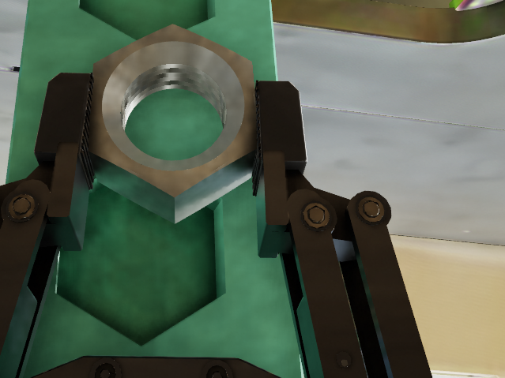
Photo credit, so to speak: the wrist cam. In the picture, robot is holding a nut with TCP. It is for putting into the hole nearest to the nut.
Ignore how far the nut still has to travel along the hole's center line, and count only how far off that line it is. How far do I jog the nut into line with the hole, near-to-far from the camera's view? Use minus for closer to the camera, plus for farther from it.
-19.3 mm
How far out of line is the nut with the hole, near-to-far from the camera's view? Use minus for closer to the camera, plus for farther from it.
+19.3 mm
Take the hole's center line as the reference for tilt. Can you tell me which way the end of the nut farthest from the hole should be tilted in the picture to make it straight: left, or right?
Right
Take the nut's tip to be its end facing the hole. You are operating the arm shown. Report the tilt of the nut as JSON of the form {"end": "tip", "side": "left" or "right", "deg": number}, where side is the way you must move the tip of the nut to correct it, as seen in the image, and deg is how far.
{"end": "tip", "side": "left", "deg": 8}
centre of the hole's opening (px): (143, 243)
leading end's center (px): (174, 139)
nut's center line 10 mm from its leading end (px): (173, 120)
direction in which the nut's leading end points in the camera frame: [-0.03, 0.53, 0.84]
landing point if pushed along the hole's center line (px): (164, 164)
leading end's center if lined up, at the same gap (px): (151, 224)
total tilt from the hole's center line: 8°
